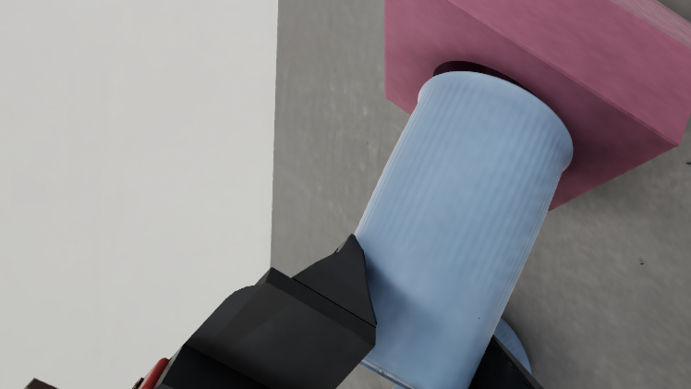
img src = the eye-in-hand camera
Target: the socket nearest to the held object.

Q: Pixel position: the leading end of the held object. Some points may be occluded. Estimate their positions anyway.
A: (491, 129)

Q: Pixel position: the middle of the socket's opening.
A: (497, 119)

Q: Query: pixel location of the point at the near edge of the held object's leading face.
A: (519, 84)

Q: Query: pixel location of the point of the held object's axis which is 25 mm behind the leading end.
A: (473, 170)

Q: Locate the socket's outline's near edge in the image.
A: (520, 84)

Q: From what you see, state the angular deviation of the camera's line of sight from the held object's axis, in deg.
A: 58

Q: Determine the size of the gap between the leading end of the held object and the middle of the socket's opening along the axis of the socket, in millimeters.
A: 9.3

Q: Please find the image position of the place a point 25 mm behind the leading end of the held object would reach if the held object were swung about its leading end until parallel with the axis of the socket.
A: (465, 168)

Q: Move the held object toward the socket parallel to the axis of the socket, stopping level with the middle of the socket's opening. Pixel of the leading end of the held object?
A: (500, 115)

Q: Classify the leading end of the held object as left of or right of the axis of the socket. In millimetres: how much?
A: 0.4 mm right

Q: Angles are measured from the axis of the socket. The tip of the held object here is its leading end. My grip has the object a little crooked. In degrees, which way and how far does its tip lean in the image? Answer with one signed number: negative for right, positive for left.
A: 8°

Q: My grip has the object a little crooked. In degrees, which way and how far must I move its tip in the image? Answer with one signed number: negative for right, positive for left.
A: -8°

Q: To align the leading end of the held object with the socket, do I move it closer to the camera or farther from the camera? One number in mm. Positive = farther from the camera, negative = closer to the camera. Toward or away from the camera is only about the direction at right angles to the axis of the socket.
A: 5.5

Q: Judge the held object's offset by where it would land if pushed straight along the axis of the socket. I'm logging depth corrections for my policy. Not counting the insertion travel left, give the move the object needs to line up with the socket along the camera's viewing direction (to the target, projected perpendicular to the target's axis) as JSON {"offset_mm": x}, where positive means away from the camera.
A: {"offset_mm": 5.5}

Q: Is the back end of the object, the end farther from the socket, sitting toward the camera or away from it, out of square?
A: Toward the camera

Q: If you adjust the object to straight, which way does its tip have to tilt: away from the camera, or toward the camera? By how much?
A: Toward the camera, 8 degrees
